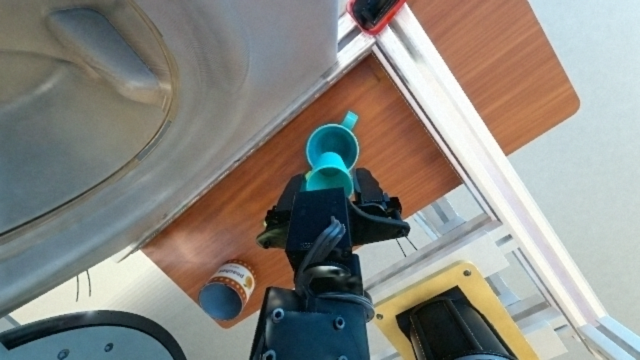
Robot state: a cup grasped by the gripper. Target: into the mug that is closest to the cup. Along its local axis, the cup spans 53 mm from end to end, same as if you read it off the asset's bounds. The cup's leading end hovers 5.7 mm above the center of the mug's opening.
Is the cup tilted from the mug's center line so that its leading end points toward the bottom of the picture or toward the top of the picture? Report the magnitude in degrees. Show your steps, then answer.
Leading end at (329, 164)
50 mm back along its center line: (329, 186)
If it were straight, that would be at (327, 174)
The difference has a component of 11.9 px toward the bottom of the picture
At about 1.1 px/mm, that's 11.9 / 1.1 = 10.8 mm
Its rear end leans asin(10.8 / 50) = 12° that way, so its leading end points toward the top of the picture
Answer: 12 degrees up
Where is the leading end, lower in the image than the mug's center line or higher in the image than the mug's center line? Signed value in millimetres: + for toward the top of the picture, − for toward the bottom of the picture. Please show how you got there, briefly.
Leading end at (329, 164), mug at (332, 151)
Gap along the axis ≈ 5.7 mm
Pushed straight in, it lands at (329, 163)
Its miss has a component of 12.6 px toward the bottom of the picture
Scale that way ≈ 0.89 px/mm
Offset = 12.6 / 0.89 = 14.2 mm
Answer: -14.2
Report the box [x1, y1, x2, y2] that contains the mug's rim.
[307, 126, 356, 175]
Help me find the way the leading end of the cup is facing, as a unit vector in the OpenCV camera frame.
[0.04, -0.44, 0.90]
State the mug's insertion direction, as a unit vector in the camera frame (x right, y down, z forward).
[0.08, -0.24, 0.97]
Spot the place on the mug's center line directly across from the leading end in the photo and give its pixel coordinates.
(331, 151)
